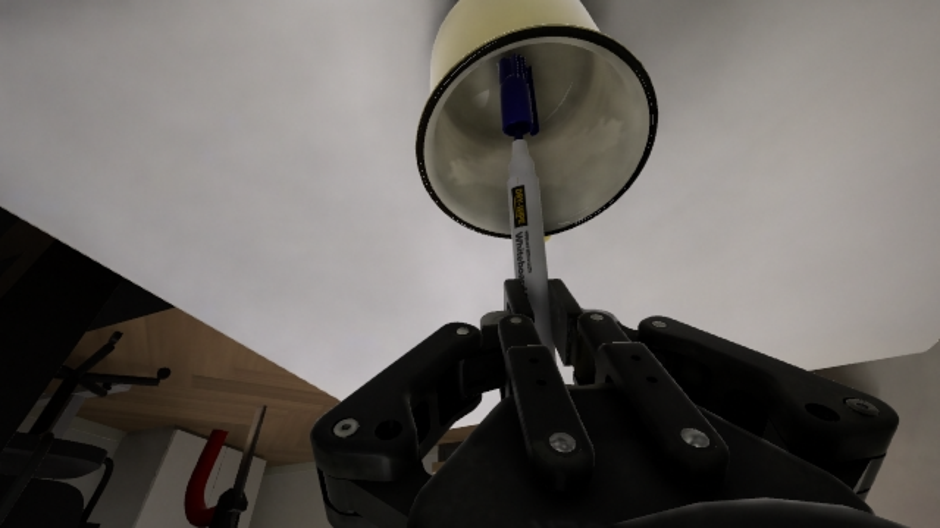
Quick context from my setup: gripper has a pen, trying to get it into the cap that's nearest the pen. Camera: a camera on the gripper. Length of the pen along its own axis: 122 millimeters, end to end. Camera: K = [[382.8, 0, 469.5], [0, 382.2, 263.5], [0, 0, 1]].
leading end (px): (518, 130)
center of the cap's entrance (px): (517, 128)
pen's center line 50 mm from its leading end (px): (526, 222)
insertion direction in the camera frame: [-0.06, -0.98, 0.19]
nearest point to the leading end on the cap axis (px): (518, 130)
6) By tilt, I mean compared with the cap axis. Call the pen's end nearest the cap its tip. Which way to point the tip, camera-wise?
Toward the camera.
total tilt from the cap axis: 4°
